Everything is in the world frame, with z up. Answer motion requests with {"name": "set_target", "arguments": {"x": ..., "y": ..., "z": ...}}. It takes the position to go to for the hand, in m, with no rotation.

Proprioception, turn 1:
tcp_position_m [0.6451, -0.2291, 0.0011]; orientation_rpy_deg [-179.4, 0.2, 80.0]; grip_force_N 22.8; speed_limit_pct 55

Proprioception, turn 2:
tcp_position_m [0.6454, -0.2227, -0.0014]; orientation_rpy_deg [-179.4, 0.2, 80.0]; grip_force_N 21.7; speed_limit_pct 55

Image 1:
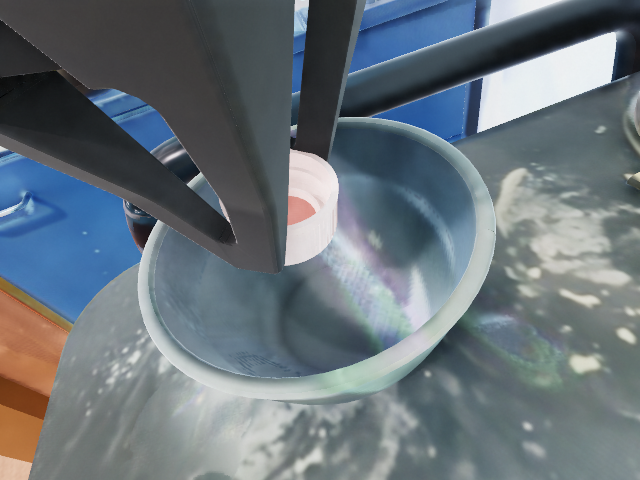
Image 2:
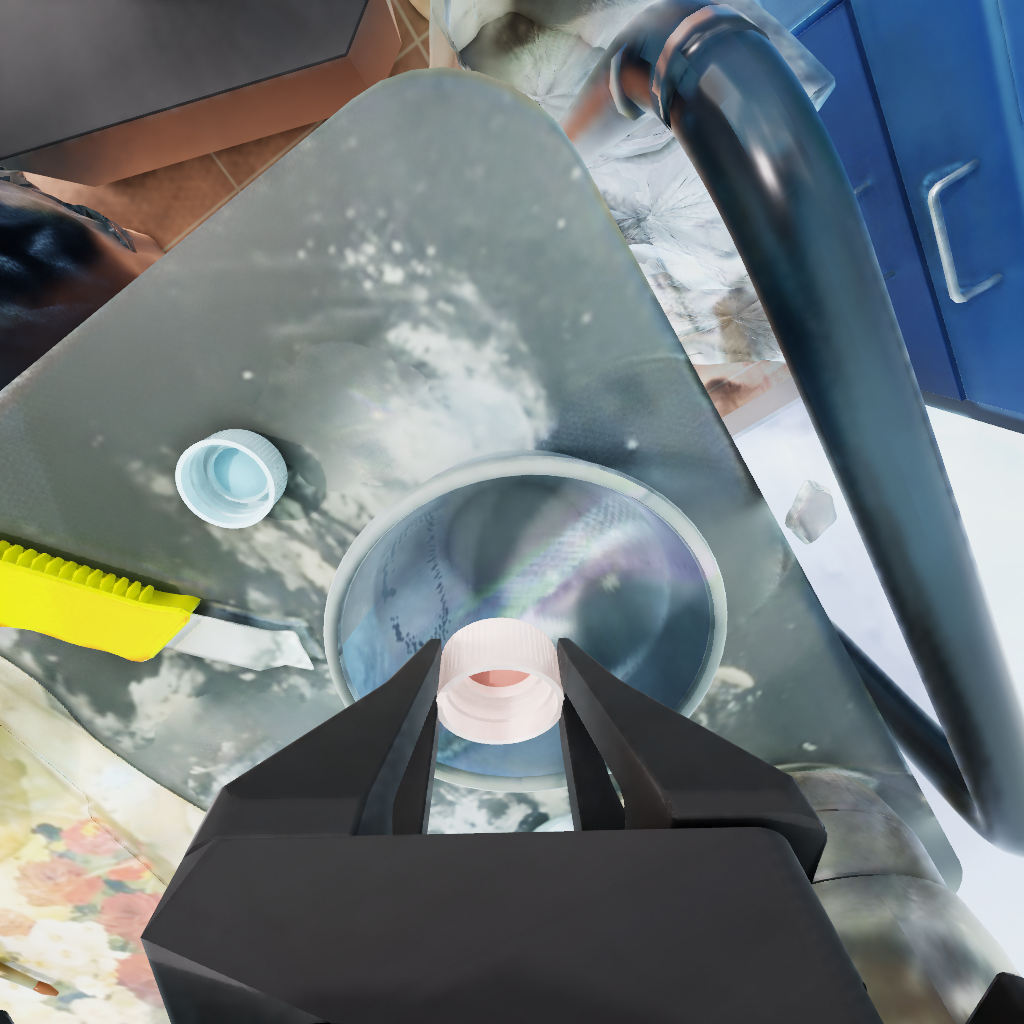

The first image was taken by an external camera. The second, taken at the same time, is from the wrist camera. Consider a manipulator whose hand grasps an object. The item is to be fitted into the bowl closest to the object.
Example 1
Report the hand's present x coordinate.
0.6454
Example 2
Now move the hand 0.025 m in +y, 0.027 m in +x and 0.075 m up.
{"name": "set_target", "arguments": {"x": 0.6724, "y": -0.1977, "z": 0.0736}}
